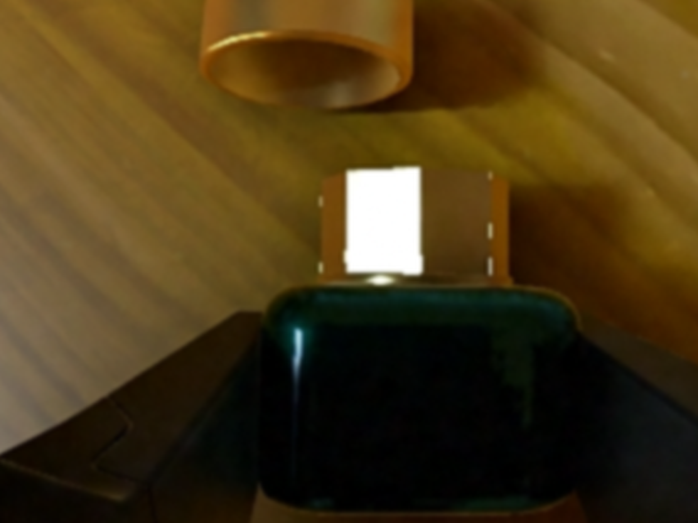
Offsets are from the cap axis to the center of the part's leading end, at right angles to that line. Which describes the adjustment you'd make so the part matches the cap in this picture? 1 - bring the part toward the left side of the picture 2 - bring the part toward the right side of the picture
1

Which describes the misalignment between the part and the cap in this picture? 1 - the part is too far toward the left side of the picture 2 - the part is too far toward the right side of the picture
2

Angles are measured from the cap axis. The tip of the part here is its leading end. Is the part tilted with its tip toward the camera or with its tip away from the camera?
It's tilted 5° with its tip toward the camera.
